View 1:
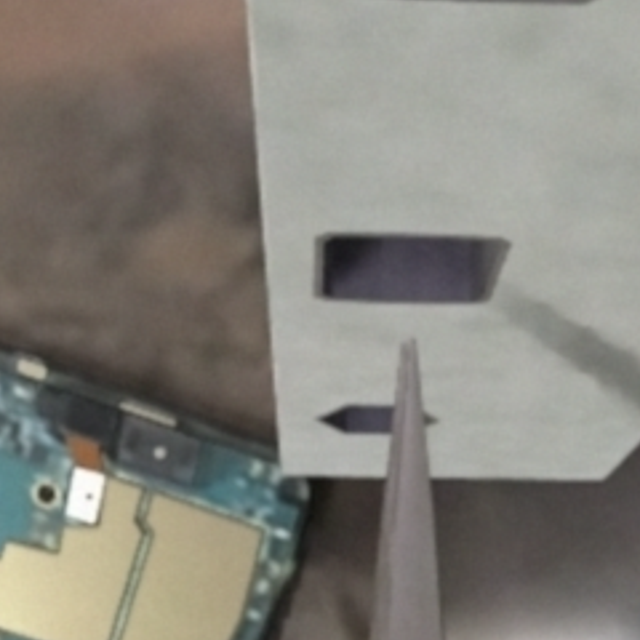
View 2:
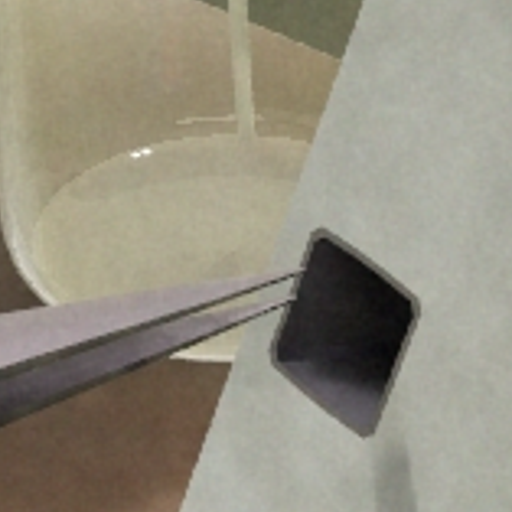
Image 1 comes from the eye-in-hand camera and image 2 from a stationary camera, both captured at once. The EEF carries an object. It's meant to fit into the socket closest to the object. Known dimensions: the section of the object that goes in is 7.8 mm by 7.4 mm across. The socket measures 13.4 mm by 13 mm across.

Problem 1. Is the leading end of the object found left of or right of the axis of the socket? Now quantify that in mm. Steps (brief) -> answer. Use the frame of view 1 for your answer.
Leading end at [408, 340], socket at [407, 271]
Gap along the axis ≈ 7.2 mm
Pushed straight in, it lands at [408, 246]
Its miss has a component of 0.8 px right
Scale that way ≈ 12.87 px/mm
Offset = 0.8 / 12.87 = 0.1 mm
Final answer: right, 0.1 mm

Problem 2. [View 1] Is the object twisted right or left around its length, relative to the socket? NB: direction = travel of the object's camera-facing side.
right

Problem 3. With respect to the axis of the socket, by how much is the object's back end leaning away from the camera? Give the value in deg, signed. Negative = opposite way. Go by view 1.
13

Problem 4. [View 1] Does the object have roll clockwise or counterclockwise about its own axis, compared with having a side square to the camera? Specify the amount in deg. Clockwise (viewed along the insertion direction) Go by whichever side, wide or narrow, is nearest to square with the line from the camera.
clockwise, 13 degrees

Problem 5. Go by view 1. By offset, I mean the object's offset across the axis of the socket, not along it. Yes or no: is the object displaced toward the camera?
Yes

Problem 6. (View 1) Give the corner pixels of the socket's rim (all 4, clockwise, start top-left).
[324, 234], [503, 239], [480, 302], [321, 299]

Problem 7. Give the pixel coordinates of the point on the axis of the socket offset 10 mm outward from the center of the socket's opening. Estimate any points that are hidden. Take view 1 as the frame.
[407, 394]

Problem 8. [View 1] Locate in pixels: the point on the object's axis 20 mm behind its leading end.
[407, 604]

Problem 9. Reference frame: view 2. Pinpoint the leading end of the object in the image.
[299, 283]

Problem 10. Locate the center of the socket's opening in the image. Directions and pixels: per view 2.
[342, 332]

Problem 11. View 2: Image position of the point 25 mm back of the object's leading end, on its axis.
[57, 352]

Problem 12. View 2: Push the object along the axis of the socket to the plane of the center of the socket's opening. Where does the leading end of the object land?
[358, 282]

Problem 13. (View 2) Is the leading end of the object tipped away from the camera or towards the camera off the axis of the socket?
towards

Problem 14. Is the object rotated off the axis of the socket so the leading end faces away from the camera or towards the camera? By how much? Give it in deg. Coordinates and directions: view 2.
towards, 6 degrees
